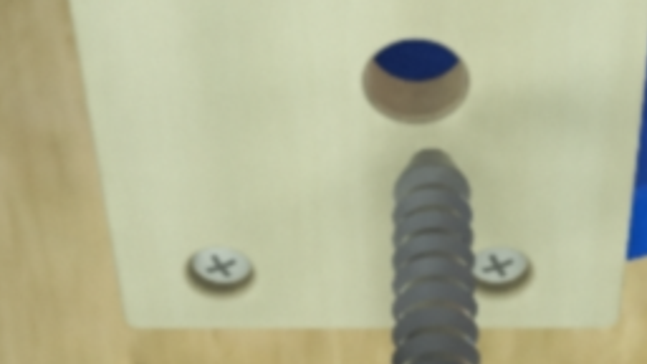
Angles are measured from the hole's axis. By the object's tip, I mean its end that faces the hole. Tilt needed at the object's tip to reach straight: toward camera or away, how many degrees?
Away, 3.9°
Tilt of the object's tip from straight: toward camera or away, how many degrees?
Toward, 3.9°
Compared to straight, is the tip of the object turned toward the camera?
Yes
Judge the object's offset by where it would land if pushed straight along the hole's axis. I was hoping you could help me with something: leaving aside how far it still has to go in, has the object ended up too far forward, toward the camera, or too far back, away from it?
back
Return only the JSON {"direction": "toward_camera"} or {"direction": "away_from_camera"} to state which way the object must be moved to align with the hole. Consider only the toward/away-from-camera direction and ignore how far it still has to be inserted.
{"direction": "toward_camera"}
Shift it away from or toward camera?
Toward
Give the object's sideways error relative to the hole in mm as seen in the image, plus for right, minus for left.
+1.9 mm
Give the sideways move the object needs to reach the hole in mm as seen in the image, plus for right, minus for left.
-1.9 mm
